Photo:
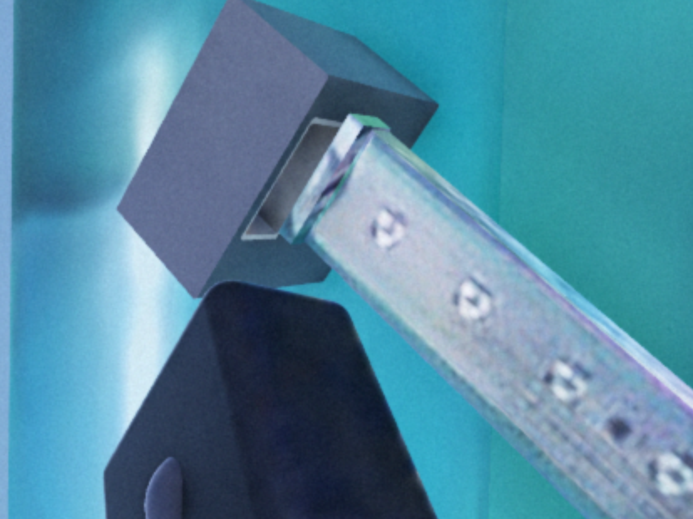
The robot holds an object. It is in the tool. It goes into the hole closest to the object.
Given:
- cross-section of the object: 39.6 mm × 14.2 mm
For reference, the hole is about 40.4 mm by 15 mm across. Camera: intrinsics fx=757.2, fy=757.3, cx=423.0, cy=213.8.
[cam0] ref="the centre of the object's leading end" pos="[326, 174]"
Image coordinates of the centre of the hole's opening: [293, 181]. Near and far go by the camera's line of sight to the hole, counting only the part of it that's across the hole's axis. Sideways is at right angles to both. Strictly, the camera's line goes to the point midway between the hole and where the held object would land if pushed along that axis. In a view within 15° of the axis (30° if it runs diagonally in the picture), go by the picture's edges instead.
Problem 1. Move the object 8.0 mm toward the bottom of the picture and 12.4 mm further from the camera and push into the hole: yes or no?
Yes. It's already straight, so go ahead.

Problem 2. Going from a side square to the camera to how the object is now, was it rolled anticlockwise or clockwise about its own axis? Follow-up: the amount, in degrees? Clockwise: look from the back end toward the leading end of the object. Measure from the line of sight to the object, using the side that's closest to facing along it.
Anticlockwise, 23°

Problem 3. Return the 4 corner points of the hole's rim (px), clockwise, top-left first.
[311, 122], [342, 128], [277, 234], [243, 235]

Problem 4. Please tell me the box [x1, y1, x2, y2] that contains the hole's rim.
[243, 122, 342, 235]

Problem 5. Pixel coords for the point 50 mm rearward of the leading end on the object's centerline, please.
[456, 294]

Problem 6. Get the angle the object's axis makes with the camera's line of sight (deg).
61°

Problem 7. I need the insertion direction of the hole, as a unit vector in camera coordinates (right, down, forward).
[-0.69, -0.62, 0.38]

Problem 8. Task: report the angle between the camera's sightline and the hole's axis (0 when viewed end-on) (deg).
59°

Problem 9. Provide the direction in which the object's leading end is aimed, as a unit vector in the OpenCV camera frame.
[-0.70, -0.62, 0.37]

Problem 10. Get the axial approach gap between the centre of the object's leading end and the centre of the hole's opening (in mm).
13.6 mm

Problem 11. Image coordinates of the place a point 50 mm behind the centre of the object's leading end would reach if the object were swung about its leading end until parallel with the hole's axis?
[454, 294]

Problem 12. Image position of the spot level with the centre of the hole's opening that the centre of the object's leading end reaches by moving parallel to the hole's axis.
[296, 145]
